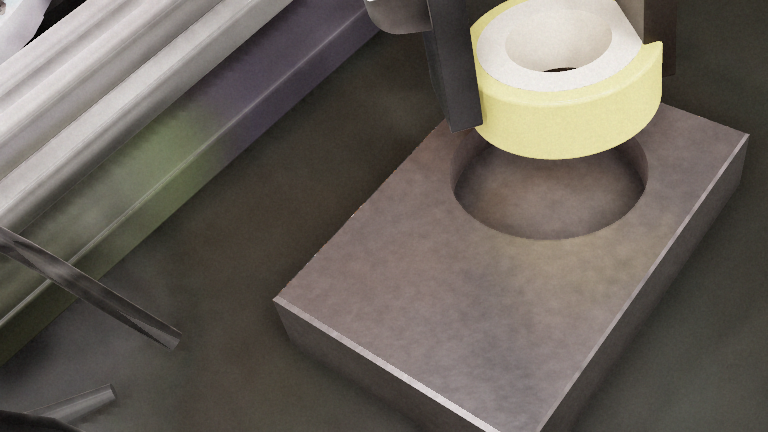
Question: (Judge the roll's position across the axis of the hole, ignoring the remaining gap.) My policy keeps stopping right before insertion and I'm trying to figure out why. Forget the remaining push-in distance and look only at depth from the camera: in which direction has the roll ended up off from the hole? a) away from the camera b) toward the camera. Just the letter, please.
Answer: a
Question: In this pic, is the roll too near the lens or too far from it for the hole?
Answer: Too far
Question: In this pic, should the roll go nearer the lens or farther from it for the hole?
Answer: Nearer
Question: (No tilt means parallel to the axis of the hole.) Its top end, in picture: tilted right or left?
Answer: left
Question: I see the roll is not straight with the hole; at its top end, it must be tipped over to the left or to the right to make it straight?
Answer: It must be tipped to the right.
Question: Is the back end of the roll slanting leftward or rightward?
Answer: It slants leftward.
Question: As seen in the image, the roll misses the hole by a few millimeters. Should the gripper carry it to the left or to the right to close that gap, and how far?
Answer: To the left, 4 mm
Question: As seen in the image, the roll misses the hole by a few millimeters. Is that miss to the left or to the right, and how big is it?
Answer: To the right, 4 mm
